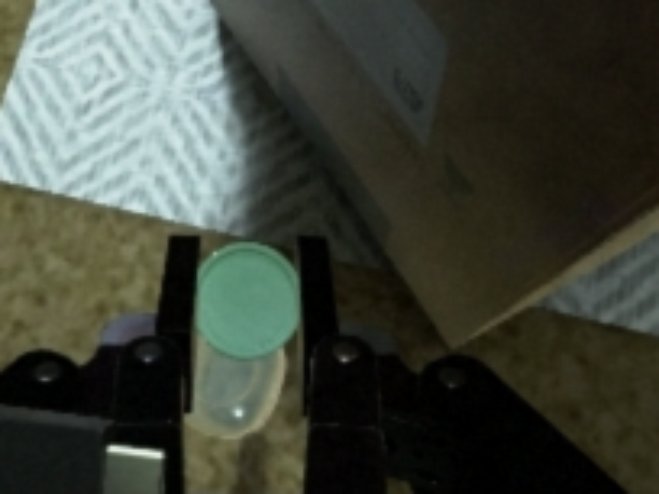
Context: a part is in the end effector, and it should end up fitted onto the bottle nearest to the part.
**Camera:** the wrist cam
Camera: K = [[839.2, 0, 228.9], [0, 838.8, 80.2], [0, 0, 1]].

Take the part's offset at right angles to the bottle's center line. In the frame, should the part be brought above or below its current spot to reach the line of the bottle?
Below
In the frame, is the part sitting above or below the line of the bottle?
Above
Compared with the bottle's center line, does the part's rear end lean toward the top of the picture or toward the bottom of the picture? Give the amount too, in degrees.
down, 1°
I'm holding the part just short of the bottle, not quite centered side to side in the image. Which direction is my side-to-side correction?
Leftward.
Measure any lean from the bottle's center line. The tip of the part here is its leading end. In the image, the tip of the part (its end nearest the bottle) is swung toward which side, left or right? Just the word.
left
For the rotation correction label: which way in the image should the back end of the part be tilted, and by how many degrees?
Left, 4°
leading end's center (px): (245, 307)
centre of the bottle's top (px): (217, 365)
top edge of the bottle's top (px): (217, 326)
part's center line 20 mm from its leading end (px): (246, 299)
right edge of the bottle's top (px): (255, 365)
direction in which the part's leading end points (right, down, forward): [0.01, 0.35, 0.94]
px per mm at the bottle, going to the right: 3.9
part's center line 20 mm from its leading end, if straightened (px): (239, 297)
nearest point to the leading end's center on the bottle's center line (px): (210, 361)
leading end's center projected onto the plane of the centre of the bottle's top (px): (250, 315)
